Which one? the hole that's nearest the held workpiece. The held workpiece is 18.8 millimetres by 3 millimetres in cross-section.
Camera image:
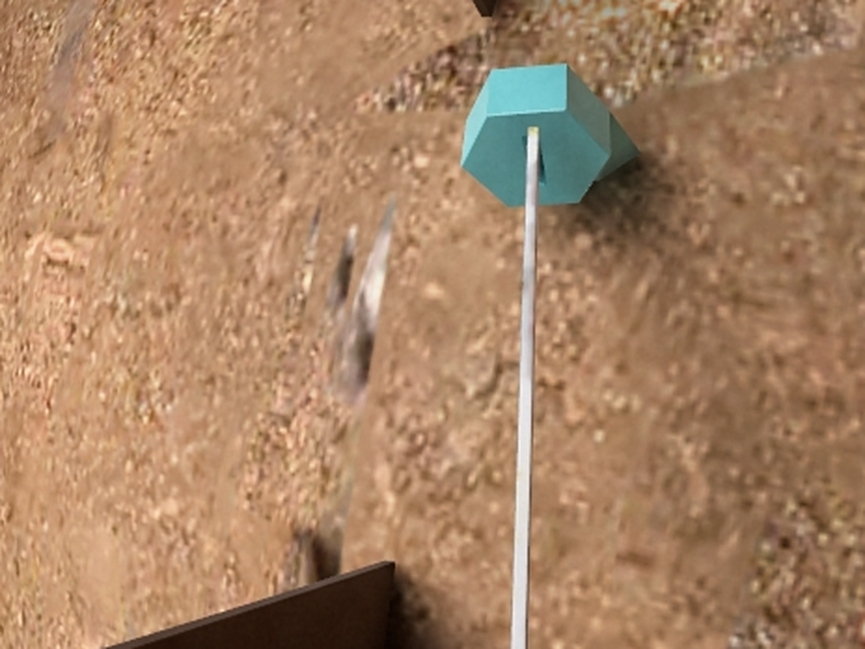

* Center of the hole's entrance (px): (534, 161)
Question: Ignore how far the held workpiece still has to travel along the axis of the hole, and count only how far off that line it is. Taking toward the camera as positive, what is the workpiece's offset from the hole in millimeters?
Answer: 11.4 mm
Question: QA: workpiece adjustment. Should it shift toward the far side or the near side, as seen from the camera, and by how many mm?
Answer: Far side, 11.4 mm
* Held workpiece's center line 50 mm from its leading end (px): (529, 291)
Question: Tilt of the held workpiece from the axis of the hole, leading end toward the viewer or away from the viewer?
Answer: Away
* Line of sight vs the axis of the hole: 43 degrees
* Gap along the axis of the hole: 8.5 mm
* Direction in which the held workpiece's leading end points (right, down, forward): [0.03, -0.88, 0.47]
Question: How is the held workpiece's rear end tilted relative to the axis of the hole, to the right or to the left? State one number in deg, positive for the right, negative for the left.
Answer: 1
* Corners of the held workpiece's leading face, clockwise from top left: (527, 126), (539, 126), (539, 177), (528, 177)
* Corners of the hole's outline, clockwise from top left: (521, 136), (538, 134), (547, 185), (531, 186)
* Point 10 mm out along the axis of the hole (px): (533, 185)
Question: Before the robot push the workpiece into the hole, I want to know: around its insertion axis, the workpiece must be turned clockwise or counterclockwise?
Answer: Counterclockwise
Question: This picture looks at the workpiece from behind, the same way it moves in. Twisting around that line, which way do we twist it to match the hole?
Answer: Counterclockwise.
